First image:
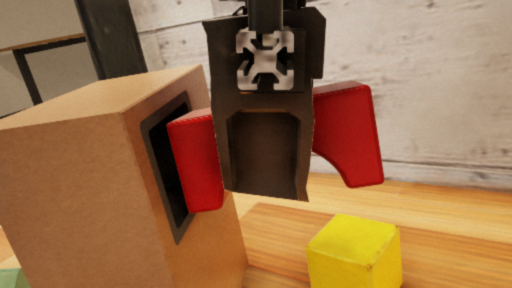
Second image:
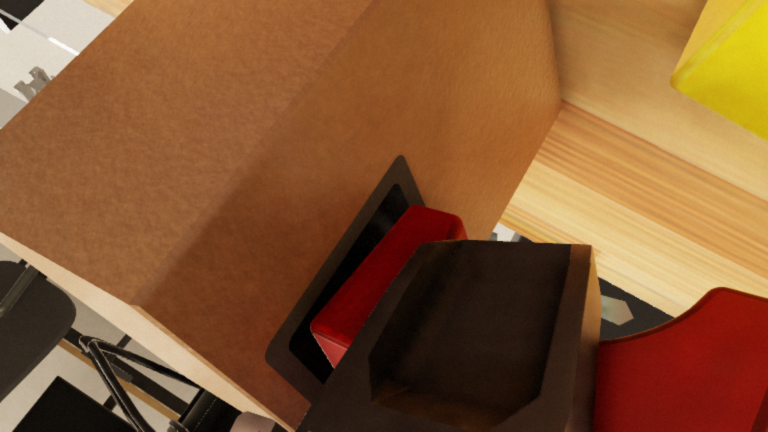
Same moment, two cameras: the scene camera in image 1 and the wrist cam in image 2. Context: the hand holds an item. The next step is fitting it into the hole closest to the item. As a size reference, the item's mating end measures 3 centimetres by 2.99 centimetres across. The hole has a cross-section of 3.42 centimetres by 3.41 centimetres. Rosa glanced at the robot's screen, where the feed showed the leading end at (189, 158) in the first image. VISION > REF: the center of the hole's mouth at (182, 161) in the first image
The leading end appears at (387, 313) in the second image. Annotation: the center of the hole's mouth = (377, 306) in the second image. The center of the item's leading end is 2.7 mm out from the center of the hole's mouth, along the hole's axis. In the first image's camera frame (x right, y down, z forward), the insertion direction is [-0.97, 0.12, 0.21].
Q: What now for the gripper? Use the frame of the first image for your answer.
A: Swing the item's back end 4° toward the bottom of the picture and 4° to the near side, pivoting on its leading end. Turn it 9° counterclockwise, as seen from its back end. Then push it straight in.
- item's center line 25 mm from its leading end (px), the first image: (259, 145)
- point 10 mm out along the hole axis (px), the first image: (209, 158)
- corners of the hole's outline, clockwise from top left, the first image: (147, 131), (186, 100), (207, 182), (177, 231)
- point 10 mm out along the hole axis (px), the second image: (422, 326)
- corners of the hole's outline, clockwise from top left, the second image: (396, 179), (442, 278), (359, 421), (285, 346)
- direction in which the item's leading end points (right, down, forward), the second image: [-0.76, -0.23, 0.61]
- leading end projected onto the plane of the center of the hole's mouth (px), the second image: (375, 308)
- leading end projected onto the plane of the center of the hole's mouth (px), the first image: (182, 159)

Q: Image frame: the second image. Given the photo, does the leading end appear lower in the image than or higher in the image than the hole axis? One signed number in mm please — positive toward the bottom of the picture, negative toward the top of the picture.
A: 0.4
